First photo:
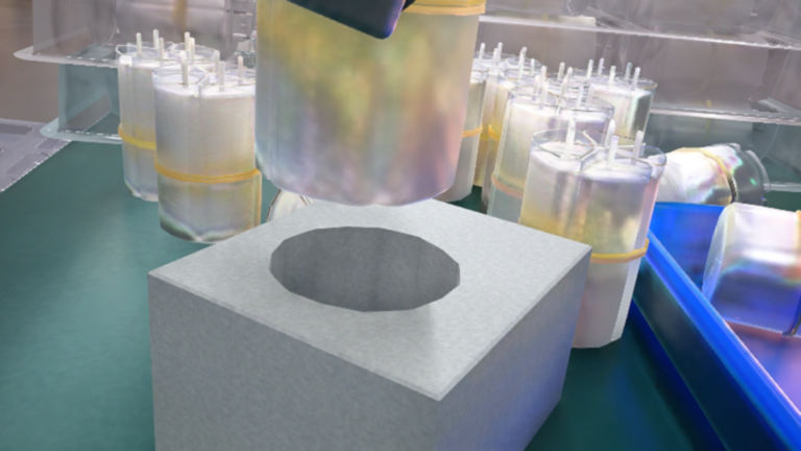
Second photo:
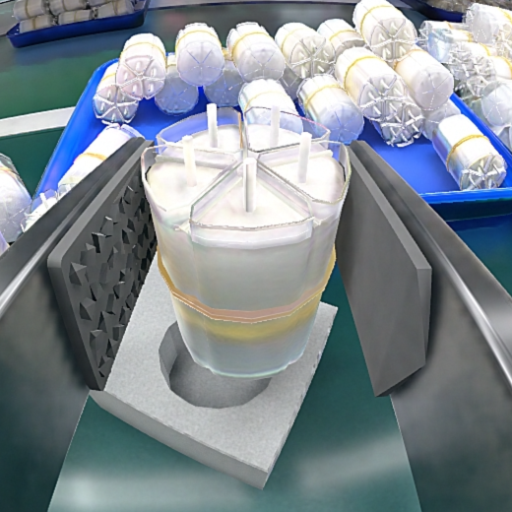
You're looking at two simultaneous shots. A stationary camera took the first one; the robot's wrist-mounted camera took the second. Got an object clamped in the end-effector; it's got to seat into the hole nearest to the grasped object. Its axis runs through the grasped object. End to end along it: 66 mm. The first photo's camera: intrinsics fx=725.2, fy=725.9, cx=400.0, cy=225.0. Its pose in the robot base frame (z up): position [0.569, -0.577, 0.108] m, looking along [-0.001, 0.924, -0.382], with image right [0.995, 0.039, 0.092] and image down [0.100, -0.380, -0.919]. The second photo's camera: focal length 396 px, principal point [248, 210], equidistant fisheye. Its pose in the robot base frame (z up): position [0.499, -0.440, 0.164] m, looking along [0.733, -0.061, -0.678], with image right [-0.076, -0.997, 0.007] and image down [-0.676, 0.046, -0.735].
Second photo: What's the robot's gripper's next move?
Shift the object 9.4 mm left and 2.9 mm farther from the camera. Then guide it straight in.

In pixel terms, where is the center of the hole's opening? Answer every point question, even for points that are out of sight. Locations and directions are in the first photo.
[365, 263]

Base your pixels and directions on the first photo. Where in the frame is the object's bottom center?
[355, 173]

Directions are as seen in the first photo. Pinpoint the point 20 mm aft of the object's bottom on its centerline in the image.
[364, 70]

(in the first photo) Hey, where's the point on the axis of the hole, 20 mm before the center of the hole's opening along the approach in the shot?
[372, 176]

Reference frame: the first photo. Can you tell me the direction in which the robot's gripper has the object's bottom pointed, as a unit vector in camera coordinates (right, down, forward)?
[-0.10, 0.92, 0.38]

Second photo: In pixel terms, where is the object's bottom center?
[245, 324]

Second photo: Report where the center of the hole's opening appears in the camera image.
[217, 353]

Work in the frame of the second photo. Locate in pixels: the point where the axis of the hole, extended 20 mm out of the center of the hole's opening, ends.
[214, 324]

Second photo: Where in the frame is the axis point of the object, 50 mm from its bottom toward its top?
[246, 192]

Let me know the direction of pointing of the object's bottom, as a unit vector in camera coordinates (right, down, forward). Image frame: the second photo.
[0.00, 0.74, 0.67]

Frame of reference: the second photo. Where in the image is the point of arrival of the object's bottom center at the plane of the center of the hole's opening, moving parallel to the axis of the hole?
[245, 359]

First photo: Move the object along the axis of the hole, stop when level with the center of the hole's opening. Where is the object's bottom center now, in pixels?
[347, 282]

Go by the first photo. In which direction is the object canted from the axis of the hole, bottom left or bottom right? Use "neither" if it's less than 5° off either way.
neither

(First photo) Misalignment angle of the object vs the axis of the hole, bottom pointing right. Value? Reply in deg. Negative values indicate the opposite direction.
-0.6
